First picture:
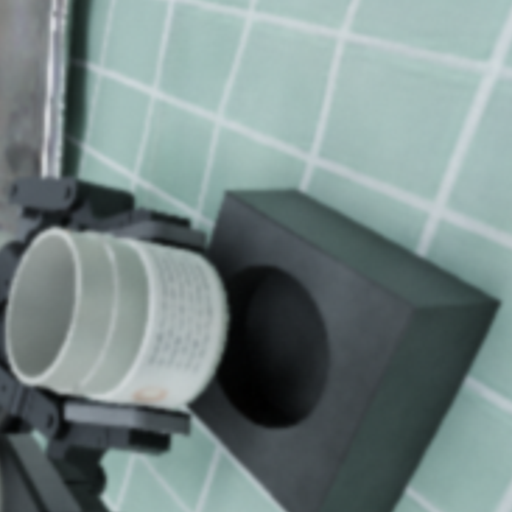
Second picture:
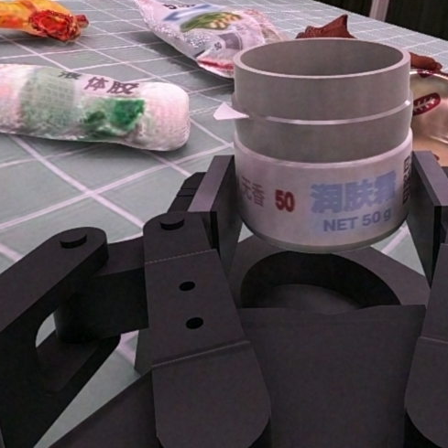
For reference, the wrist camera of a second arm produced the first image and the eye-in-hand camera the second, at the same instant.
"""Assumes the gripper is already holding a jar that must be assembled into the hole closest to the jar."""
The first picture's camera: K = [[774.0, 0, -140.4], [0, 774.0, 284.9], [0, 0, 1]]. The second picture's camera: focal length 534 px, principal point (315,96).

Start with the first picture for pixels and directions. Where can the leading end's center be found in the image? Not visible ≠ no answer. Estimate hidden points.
(178,331)
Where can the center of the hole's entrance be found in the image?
(262,346)
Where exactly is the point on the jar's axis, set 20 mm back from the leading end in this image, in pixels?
(119,320)
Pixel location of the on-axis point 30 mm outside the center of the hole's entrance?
(177,352)
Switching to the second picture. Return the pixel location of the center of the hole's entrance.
(323,300)
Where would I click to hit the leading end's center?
(323,210)
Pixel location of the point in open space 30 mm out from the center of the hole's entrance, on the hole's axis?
(345,214)
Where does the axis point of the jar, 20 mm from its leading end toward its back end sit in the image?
(322,146)
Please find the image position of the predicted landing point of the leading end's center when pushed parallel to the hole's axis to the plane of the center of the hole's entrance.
(303,295)
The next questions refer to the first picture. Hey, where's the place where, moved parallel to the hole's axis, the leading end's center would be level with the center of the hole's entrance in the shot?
(262,326)
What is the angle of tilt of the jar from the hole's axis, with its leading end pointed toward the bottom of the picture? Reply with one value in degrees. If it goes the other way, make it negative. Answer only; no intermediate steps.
12.7
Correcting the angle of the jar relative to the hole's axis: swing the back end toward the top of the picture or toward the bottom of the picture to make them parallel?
down
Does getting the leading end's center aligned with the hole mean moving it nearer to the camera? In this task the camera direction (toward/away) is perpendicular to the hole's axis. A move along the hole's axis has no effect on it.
no
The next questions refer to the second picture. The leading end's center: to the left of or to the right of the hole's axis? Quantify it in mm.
6 mm left
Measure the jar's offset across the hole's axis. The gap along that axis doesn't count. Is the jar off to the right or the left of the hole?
It's off to the left.
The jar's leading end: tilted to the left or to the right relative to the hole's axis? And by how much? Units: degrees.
12.6° right
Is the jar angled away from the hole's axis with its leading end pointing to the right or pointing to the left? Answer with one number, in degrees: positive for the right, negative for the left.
12.6
